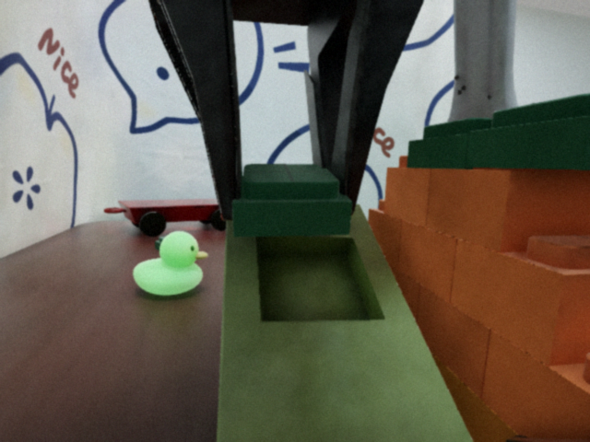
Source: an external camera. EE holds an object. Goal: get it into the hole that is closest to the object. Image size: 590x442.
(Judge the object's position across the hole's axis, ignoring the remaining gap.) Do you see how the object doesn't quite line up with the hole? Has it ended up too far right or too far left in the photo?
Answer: It's ended up too far left.

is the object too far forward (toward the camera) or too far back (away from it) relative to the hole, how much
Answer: too far back, 9.5 mm

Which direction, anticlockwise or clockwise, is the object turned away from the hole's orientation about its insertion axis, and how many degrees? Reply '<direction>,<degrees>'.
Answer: clockwise,2

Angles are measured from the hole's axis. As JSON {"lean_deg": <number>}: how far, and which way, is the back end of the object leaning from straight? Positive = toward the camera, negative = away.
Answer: {"lean_deg": -16}

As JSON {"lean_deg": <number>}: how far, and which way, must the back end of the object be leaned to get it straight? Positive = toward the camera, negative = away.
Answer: {"lean_deg": 16}

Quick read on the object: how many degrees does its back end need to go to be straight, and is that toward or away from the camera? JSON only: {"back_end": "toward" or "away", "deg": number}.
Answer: {"back_end": "toward", "deg": 16}

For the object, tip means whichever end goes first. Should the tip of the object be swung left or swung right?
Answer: It should be swung left.

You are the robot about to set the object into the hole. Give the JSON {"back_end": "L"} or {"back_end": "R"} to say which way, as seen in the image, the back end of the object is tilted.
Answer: {"back_end": "L"}
